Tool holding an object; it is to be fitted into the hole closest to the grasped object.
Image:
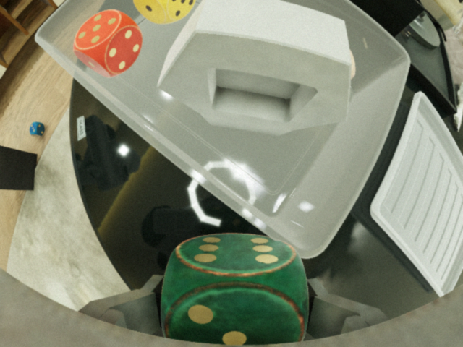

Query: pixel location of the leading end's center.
(235, 248)

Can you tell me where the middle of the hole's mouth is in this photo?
(256, 100)

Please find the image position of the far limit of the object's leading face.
(237, 232)

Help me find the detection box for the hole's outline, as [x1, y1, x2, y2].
[206, 66, 320, 123]

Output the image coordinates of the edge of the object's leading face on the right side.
(297, 248)

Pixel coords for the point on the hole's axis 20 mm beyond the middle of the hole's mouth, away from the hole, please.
(251, 133)

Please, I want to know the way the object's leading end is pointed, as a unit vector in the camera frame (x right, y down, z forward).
[0.02, -1.00, 0.01]

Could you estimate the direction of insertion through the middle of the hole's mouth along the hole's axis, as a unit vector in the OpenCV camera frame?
[0.15, -0.98, 0.09]

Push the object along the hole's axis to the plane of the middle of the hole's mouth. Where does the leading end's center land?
(260, 75)

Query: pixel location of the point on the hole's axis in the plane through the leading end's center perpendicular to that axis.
(236, 235)

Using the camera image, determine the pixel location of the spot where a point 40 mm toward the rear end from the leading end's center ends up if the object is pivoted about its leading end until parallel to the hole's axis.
(221, 328)

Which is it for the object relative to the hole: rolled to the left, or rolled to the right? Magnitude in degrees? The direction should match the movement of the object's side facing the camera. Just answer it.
left, 3 deg

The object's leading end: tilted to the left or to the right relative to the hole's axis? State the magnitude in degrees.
left, 7 deg

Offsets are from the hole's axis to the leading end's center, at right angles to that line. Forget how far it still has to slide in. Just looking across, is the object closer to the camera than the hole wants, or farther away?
closer

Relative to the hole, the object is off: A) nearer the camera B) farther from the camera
A

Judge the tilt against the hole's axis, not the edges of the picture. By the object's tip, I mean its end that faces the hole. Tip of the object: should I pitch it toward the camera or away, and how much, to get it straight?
Away, 5°

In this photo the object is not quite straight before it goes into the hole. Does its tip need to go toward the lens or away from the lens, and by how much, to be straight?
Away from the lens, 5°
